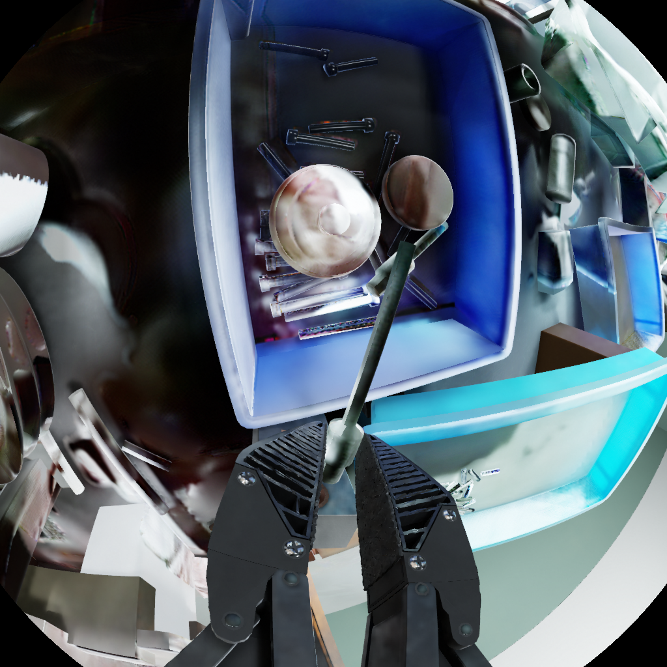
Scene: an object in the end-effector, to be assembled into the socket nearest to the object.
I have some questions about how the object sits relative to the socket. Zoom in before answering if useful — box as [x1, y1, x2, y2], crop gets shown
[210, 360, 400, 550]
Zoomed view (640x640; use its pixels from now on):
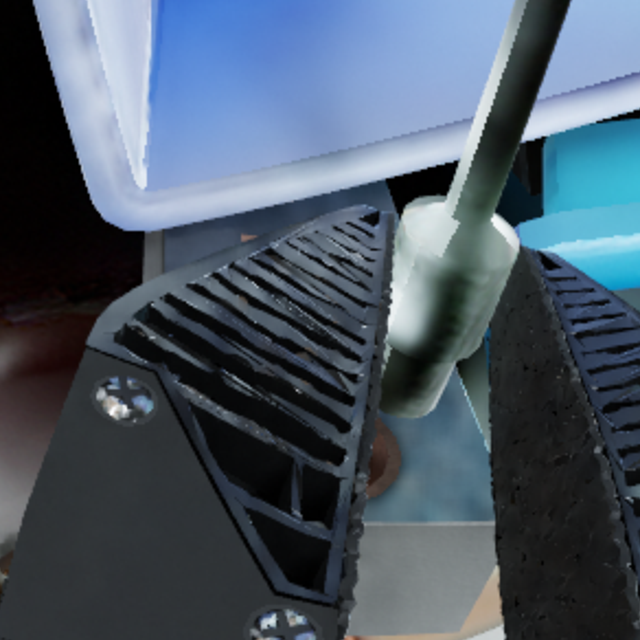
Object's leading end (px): [399, 391]
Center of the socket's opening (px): [323, 444]
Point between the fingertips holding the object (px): [443, 249]
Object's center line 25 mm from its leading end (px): [449, 260]
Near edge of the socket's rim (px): [305, 489]
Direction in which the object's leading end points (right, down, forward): [-0.27, 0.93, 0.25]
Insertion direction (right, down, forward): [-0.26, 0.94, 0.22]
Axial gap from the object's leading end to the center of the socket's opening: 0.0080 m
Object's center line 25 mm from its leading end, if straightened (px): [447, 256]
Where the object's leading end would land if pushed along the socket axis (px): [386, 428]
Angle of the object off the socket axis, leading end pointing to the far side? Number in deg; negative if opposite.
2
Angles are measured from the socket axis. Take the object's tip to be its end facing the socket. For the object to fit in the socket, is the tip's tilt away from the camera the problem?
Yes
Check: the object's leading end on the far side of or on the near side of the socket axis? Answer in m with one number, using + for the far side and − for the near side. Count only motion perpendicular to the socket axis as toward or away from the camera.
0.0077
